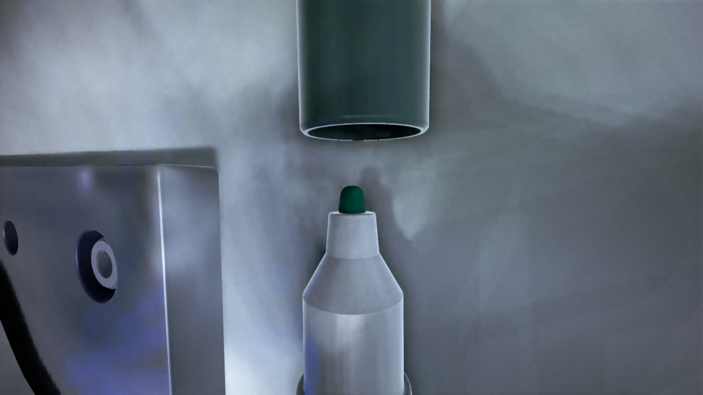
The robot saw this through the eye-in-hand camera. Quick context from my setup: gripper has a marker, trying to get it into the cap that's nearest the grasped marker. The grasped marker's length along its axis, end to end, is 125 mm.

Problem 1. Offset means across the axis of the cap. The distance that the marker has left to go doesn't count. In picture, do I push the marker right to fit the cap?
Yes

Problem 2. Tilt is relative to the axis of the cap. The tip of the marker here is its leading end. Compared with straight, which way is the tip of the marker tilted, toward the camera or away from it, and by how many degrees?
Away from the camera, 4°

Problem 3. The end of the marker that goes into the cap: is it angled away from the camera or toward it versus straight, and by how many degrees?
Away from the camera, 4°

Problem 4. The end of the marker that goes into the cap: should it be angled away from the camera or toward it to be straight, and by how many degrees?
Toward the camera, 4°

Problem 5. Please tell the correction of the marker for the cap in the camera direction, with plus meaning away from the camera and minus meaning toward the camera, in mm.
-2.9 mm

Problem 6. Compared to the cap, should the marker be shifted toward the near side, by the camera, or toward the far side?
Toward the near side, 2.9 mm.

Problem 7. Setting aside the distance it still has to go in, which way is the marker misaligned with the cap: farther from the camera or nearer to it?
Farther
